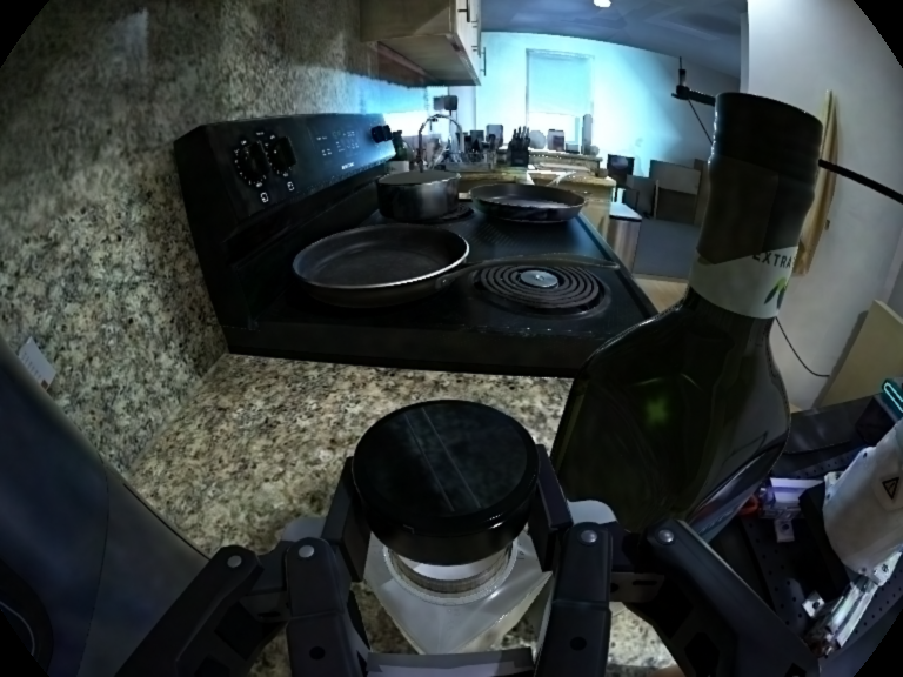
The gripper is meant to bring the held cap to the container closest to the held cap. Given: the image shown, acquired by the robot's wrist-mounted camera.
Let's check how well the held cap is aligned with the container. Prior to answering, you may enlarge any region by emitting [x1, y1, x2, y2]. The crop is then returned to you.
[270, 370, 550, 650]
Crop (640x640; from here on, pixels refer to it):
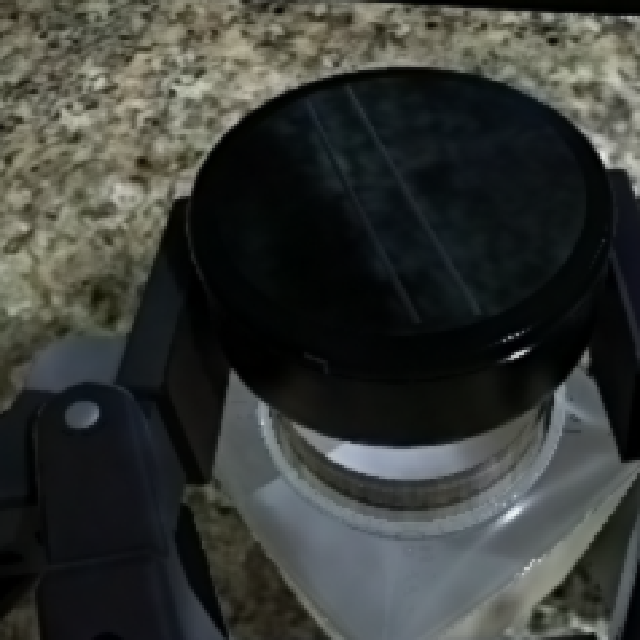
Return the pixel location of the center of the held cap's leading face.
(404, 283)
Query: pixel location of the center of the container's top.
(409, 352)
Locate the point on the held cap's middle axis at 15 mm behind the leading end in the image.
(401, 210)
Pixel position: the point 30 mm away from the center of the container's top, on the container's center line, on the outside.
(404, 254)
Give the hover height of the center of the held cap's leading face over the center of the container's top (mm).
23.9 mm
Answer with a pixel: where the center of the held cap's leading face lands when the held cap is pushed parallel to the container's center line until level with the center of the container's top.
(408, 356)
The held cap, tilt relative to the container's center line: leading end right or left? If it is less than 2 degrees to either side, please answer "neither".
neither
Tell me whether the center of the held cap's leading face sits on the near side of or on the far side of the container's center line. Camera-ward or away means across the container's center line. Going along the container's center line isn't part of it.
near side
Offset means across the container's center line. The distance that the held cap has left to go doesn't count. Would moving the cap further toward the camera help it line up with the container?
No
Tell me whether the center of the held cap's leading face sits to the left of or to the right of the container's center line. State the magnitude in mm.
left, 0.2 mm
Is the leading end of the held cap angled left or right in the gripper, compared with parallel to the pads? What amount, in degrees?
left, 2 degrees
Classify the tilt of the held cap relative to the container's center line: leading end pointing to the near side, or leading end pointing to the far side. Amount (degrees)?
near side, 8 degrees
